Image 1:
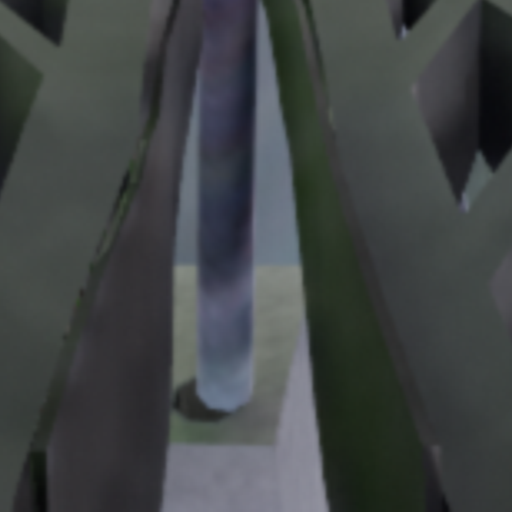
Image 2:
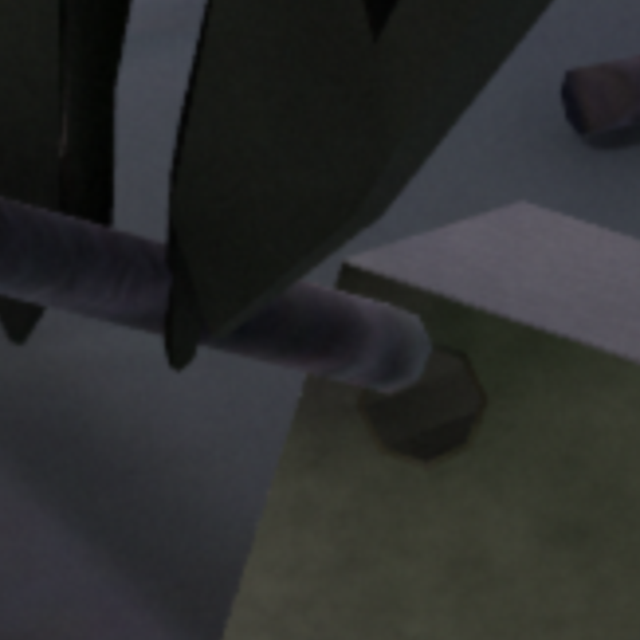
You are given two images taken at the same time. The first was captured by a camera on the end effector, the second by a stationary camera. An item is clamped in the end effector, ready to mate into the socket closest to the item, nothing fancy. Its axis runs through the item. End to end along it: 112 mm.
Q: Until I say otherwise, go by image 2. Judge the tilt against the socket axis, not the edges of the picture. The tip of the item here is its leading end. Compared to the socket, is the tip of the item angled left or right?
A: Right.

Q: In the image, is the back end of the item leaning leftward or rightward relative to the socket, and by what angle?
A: Leftward, 5°

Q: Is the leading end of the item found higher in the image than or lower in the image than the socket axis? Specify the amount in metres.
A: 0.0031 m higher

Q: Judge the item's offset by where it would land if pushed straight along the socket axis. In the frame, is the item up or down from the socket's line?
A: It's up from the line in the frame.

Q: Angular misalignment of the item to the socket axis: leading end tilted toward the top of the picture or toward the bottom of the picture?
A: down

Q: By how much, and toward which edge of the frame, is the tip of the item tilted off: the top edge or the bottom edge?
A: 9° toward the bottom edge
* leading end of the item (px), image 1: (225, 389)
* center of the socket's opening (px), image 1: (209, 397)
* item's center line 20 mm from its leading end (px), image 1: (227, 184)
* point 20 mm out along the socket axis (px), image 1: (184, 177)
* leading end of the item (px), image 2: (388, 349)
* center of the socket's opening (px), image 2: (422, 402)
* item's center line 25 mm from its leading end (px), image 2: (235, 308)
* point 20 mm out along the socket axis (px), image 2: (334, 436)
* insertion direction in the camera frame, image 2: [0.37, -0.12, 0.92]
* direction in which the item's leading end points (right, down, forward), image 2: [0.45, 0.04, 0.89]
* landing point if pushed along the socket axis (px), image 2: (400, 345)
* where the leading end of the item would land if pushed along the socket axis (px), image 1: (228, 418)
